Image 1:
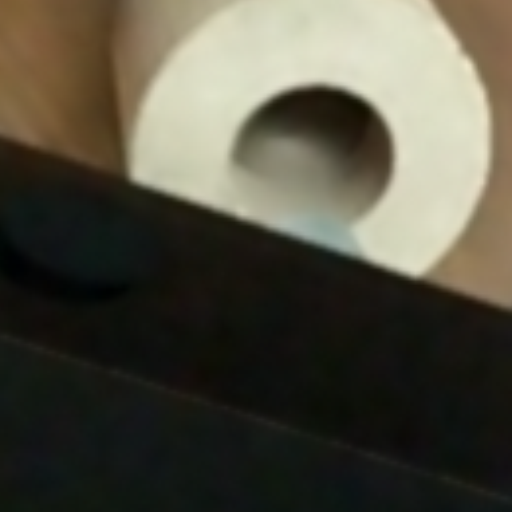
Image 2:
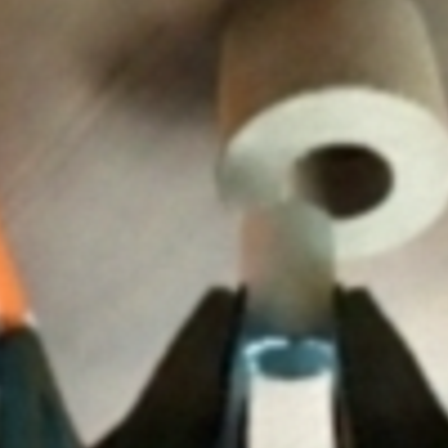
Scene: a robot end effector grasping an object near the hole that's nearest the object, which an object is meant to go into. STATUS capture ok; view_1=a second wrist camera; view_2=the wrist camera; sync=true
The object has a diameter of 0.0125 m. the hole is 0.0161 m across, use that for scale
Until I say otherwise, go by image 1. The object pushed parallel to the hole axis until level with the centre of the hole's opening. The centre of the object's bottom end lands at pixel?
(286, 232)
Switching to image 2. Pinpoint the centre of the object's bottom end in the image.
(286, 225)
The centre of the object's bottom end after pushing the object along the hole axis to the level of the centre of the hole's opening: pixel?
(285, 184)
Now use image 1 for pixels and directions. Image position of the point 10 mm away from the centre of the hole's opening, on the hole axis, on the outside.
(329, 211)
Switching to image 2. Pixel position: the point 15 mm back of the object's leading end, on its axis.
(289, 323)
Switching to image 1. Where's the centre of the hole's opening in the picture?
(312, 163)
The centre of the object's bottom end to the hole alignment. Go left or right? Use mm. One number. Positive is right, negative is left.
+4.4
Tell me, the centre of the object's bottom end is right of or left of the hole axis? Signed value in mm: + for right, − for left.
-4.4
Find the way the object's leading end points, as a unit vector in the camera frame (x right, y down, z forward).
[-0.23, -0.53, 0.81]
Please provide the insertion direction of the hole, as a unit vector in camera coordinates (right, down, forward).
[-0.13, -0.51, 0.85]
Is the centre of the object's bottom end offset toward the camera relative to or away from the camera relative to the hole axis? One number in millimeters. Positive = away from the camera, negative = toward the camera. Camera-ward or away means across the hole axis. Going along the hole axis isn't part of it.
+6.2
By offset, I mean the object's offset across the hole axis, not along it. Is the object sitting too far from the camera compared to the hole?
Yes
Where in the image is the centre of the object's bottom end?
(297, 270)
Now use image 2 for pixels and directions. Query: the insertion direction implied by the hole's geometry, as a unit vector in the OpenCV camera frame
[-0.03, -0.61, 0.79]
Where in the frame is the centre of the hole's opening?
(338, 183)
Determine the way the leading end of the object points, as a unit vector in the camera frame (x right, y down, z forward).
[-0.03, -0.69, 0.72]
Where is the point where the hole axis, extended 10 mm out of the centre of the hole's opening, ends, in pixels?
(344, 237)
